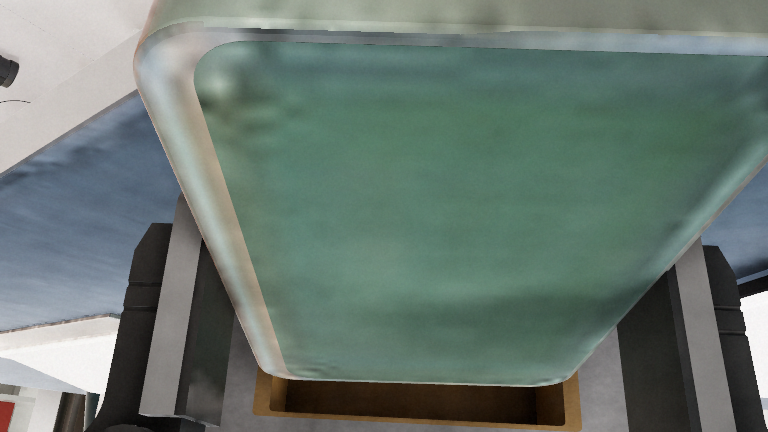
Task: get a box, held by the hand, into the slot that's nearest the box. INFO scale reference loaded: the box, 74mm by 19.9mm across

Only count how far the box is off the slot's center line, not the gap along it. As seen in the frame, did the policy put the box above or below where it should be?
Above
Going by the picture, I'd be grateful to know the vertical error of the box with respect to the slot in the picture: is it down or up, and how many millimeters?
Up, 6.0 mm
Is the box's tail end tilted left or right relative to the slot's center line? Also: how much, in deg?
0°
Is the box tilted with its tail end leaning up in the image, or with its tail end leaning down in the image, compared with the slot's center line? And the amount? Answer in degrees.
Up, 9°
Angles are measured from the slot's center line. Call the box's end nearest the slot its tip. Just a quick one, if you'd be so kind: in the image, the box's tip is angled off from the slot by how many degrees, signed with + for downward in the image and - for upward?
+9°
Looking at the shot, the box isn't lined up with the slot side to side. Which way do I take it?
Right
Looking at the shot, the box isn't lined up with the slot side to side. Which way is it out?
Left
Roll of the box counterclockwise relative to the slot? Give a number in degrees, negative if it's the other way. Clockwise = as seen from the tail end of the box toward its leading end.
1
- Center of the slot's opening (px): [418, 374]
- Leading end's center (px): [413, 346]
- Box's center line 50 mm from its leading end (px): [431, 249]
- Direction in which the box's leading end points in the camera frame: [-0.03, 0.54, 0.84]
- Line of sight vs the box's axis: 21°
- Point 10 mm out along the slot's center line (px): [421, 368]
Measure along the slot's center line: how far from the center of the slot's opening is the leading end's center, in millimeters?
Hard to tell when looking along the axis: roughly 0 to 11 mm. A look from the side would help.
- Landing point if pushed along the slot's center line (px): [411, 351]
